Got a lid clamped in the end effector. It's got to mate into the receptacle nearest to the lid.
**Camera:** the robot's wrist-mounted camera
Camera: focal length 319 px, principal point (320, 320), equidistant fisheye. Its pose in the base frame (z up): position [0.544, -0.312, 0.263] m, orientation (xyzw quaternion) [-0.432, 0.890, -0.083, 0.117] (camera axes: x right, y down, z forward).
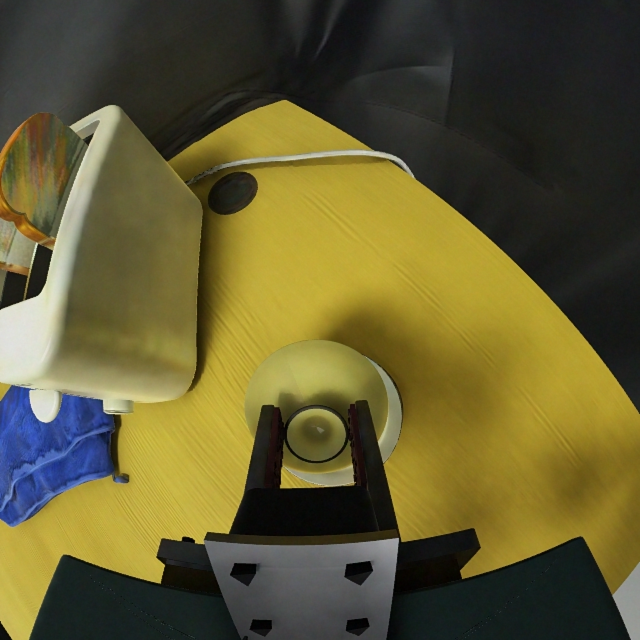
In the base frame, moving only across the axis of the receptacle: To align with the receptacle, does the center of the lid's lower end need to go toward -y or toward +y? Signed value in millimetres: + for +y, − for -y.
+0.7
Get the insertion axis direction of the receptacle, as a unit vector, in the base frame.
[0.00, 0.00, -1.00]
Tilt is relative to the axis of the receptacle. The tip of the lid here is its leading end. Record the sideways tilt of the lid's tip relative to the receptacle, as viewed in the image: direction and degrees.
Left, 8°
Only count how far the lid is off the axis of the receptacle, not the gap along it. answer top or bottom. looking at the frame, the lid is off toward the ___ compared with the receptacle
top
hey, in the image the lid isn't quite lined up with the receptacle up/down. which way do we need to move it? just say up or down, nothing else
down
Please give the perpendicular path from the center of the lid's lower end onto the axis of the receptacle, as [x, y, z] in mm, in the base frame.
[-6.3, 0.7, 0.0]
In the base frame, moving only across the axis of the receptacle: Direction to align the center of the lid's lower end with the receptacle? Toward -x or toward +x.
-x
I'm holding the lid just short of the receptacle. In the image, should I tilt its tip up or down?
Down
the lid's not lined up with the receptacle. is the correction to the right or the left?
to the right
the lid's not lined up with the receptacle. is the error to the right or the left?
to the left
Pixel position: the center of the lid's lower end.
(316, 410)
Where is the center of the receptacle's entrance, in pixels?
(330, 417)
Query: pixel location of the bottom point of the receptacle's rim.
(330, 483)
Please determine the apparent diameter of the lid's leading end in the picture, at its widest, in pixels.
143
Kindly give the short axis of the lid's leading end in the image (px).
132
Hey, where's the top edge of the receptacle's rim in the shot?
(330, 349)
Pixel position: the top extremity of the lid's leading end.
(316, 339)
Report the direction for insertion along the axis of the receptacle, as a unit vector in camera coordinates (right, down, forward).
[0.14, 0.25, 0.96]
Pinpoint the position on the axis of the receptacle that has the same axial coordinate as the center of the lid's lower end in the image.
(322, 421)
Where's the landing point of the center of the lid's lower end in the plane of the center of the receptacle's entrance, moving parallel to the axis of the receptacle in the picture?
(325, 409)
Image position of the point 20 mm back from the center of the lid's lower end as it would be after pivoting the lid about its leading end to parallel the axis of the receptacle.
(309, 412)
